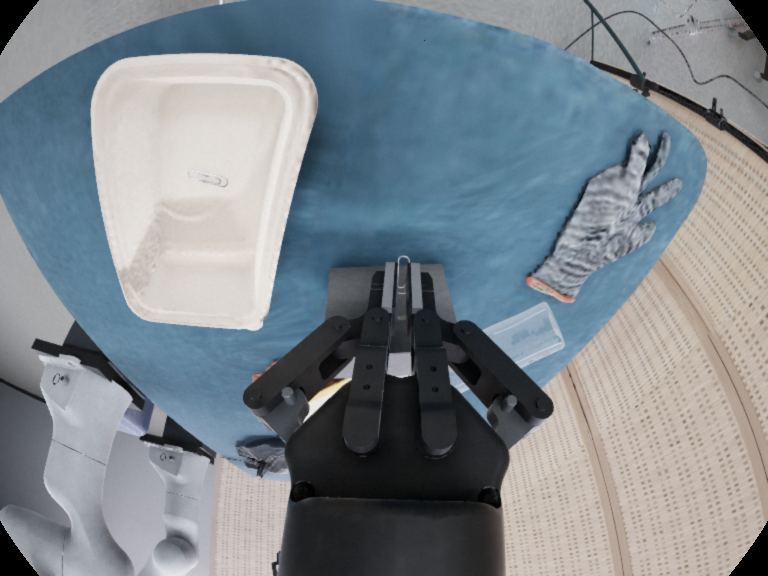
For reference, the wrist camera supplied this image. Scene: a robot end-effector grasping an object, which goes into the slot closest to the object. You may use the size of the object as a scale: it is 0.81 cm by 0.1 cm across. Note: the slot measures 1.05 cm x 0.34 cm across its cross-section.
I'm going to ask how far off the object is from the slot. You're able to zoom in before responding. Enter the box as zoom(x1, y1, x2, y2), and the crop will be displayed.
zoom(360, 240, 460, 340)
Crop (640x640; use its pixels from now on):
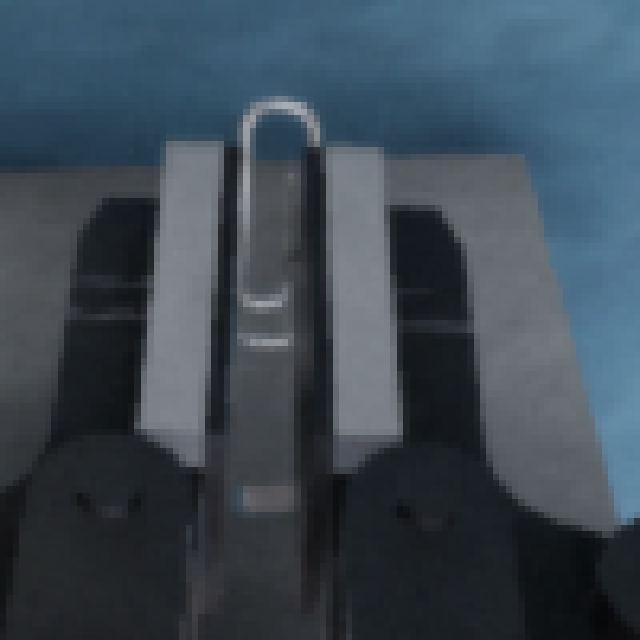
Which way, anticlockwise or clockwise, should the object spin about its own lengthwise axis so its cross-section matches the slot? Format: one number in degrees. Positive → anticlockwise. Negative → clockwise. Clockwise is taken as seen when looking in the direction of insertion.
7.0
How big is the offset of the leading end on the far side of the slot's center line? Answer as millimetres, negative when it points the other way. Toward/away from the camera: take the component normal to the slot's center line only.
1.9
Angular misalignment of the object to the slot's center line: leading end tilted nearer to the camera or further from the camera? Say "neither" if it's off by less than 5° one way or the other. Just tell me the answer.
neither
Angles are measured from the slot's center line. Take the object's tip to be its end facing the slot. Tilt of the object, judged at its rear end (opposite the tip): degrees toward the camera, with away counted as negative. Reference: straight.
-3.0°
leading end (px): [263, 345]
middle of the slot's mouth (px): [292, 498]
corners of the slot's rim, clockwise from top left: [240, 487], [339, 482], [343, 508], [243, 513]
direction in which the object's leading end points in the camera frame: [0.00, 0.72, 0.69]
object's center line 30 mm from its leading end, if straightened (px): [275, 111]
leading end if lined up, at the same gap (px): [302, 362]
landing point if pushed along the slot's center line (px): [255, 481]
